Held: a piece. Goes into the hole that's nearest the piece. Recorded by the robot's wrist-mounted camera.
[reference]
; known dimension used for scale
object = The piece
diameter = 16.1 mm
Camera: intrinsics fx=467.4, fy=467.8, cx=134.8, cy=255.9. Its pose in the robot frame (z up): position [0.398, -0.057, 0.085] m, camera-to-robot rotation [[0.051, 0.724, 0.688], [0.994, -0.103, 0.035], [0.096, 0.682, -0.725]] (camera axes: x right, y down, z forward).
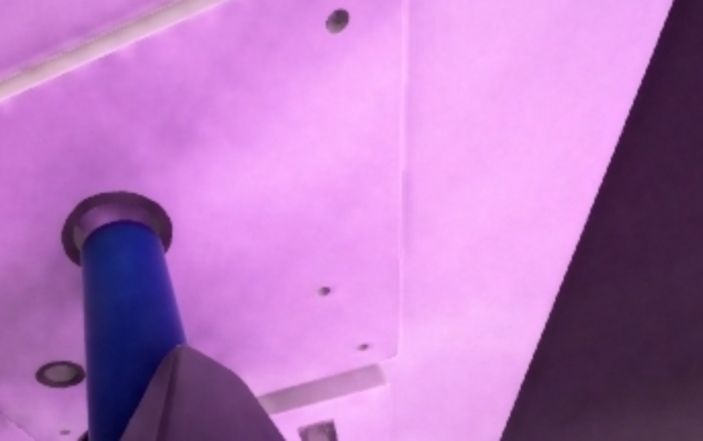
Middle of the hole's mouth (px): [117, 237]
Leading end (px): [121, 252]
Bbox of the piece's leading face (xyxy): [80, 218, 162, 282]
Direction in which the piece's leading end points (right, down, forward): [-0.12, -0.62, 0.77]
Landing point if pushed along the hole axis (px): [120, 244]
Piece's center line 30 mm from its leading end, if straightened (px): [136, 388]
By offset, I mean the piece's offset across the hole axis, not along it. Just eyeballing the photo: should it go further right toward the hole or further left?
It should go further left.
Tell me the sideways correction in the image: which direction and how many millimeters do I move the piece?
Left, 1 mm
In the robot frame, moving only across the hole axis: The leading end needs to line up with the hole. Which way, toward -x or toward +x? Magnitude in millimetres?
-x, 2 mm
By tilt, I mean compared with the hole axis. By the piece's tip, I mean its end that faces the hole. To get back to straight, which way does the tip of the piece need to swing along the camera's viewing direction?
Toward the camera
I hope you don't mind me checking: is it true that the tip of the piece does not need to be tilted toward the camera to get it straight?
No
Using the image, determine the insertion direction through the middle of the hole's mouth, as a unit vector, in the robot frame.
[0.00, 0.00, -1.00]
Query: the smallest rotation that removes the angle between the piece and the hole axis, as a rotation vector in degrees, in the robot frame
[1, 4, 0]
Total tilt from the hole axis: 5°
